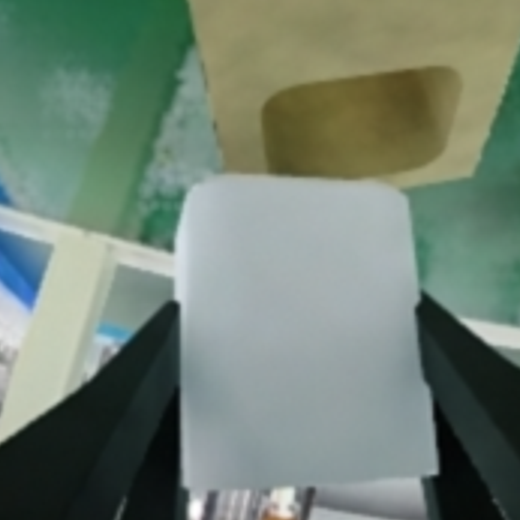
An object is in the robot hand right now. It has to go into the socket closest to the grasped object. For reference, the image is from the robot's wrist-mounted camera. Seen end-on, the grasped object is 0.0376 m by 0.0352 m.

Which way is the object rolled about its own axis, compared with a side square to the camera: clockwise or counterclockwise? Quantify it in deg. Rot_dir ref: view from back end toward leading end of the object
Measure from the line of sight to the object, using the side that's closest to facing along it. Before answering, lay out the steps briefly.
Across its leading end, its midline runs from (183, 208) to (380, 217)
Square to the camera, that would run from (184, 217) to (386, 208)
So it's rolled about 14° clockwise
Final answer: Clockwise, 14°

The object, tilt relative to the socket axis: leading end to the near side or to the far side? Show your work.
If it were straight, the object would be seen about 63° from end-on
It's seen about 69° from end-on
Its back end leans 69 - 63 = 6° to the far side, so its leading end points to the near side
Final answer: Near side

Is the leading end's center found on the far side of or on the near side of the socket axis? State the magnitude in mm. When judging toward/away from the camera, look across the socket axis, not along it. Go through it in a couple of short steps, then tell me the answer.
Leading end at (285, 213), socket at (361, 133)
Gap along the axis ≈ 16.4 mm
Pushed straight in, it lands at (271, 138)
Its miss has a component of 14.0 px to the near side
Scale that way ≈ 2.82 px/mm
Offset = 14.0 / 2.82 = 5.0 mm
Final answer: Near side, 5.0 mm

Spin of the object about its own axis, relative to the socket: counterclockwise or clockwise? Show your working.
Across its leading end, its midline runs from (183, 208) to (380, 217)
Matched to the socket, that would run from (184, 218) to (386, 208)
So it's rolled about 15° clockwise
Final answer: Clockwise

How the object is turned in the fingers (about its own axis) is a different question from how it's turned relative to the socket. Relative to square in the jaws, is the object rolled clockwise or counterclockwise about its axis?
Clockwise

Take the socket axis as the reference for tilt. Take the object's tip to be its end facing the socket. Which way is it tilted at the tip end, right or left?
right

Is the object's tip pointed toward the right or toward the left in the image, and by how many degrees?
Toward the right, 8°

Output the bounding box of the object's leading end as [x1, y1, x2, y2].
[175, 166, 416, 247]

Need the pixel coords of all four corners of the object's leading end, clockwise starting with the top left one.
(193, 166), (416, 180), (352, 247), (175, 240)

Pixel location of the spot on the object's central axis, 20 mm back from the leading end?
(291, 322)

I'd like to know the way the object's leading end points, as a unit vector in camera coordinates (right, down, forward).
[-0.07, -0.88, 0.47]

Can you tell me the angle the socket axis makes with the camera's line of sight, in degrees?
57°

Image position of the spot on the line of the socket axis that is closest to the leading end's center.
(380, 205)
